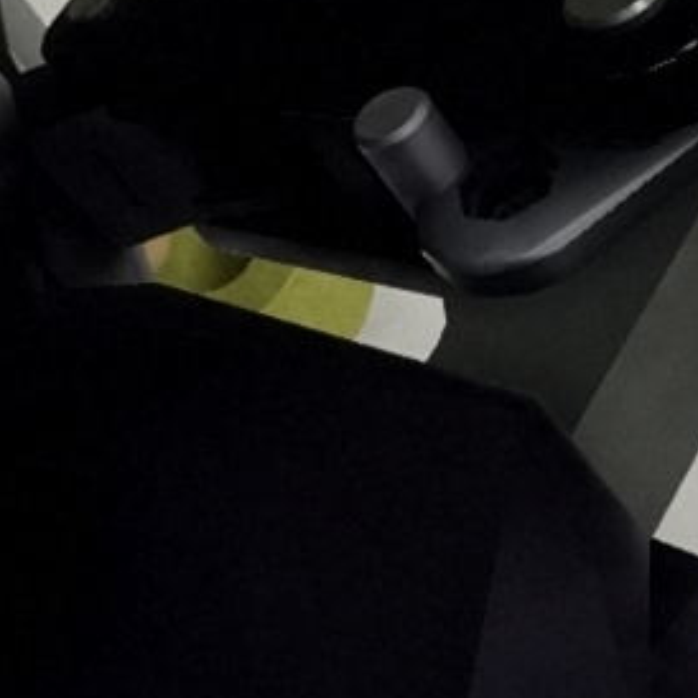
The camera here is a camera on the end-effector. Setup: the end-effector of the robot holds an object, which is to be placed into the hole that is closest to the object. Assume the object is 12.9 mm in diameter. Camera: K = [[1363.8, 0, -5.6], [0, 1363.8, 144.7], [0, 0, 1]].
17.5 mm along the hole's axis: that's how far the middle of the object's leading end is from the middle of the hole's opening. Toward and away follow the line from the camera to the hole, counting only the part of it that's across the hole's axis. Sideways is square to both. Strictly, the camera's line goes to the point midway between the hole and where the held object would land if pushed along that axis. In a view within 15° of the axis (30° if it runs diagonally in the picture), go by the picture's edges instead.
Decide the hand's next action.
Swing the object's rear end 11° farther from the camera, pivoting on its leading end. Shift the object 8.6 mm up in the image and 5.1 mm farther from the camera. Then push it straight in.
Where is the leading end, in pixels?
(131, 247)
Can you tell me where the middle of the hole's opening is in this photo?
(217, 247)
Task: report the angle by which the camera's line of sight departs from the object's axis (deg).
40
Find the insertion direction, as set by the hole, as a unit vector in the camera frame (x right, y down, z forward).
[0.66, 0.54, 0.52]
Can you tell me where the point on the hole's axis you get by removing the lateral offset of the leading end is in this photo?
(152, 190)
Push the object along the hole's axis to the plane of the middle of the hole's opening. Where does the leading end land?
(199, 302)
